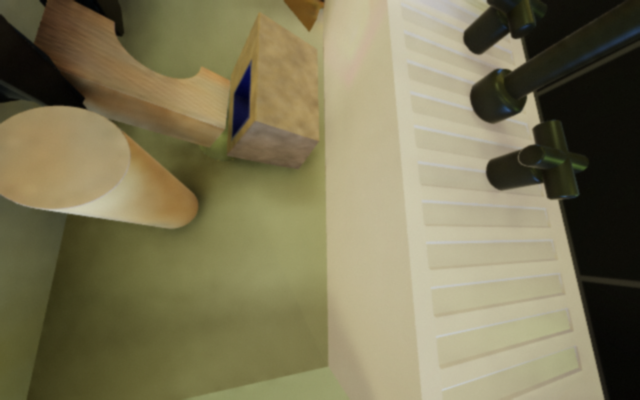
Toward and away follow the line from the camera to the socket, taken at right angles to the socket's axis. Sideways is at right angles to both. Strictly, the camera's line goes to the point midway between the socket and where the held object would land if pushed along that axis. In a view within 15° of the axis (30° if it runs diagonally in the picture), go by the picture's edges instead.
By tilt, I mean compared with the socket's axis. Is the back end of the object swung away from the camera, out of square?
No
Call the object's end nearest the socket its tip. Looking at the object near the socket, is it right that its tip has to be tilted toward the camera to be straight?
Yes
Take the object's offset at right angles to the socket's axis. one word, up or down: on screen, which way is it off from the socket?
down
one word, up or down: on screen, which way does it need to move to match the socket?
up
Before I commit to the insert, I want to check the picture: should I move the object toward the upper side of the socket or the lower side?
Move it toward the upper side in the picture.
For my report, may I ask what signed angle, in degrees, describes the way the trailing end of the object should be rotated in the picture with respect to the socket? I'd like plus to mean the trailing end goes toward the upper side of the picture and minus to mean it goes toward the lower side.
-5°
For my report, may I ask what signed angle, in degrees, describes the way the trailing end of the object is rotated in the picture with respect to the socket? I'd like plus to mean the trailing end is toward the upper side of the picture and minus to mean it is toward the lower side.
+5°
